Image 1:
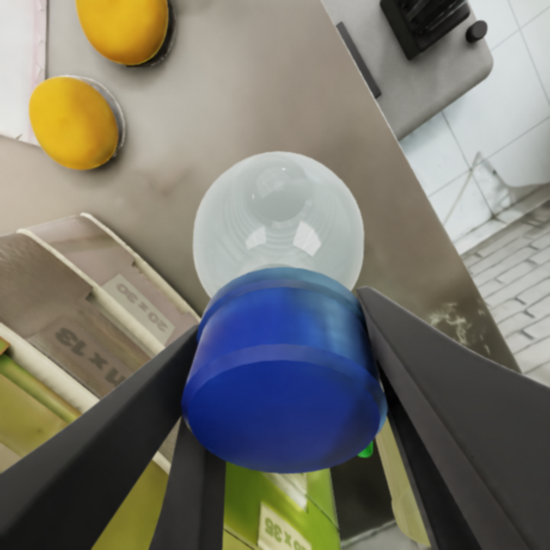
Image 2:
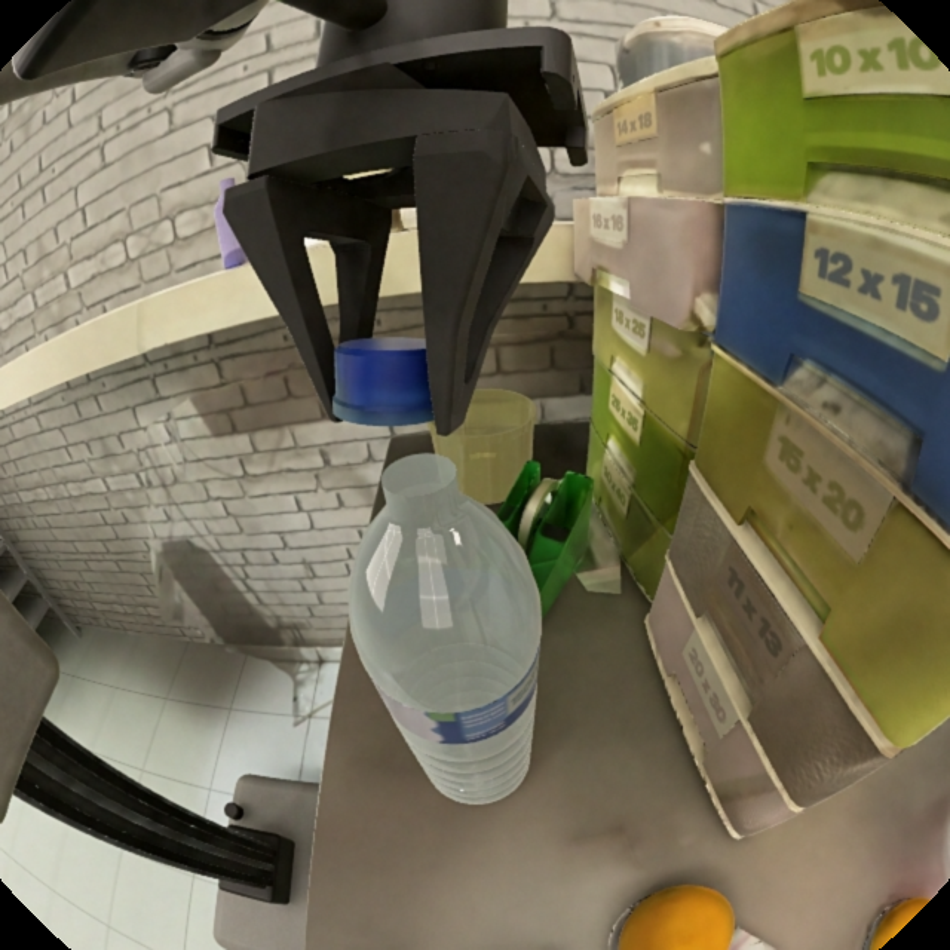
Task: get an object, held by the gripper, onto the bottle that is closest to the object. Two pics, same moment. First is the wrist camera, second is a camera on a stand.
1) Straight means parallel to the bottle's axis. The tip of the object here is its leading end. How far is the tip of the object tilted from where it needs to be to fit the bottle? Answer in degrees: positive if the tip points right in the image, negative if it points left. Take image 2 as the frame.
-9.5°
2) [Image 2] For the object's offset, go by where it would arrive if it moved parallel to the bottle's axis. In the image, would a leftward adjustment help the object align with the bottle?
No
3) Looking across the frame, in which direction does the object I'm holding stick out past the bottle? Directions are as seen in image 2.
To the left.
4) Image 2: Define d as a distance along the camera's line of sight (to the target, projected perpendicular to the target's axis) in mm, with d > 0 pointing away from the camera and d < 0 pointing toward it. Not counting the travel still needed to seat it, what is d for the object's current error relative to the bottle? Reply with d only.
-2.2
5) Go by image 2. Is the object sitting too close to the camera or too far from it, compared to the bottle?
Too close
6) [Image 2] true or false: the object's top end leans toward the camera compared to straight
false
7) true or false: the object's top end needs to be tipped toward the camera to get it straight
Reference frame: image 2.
true
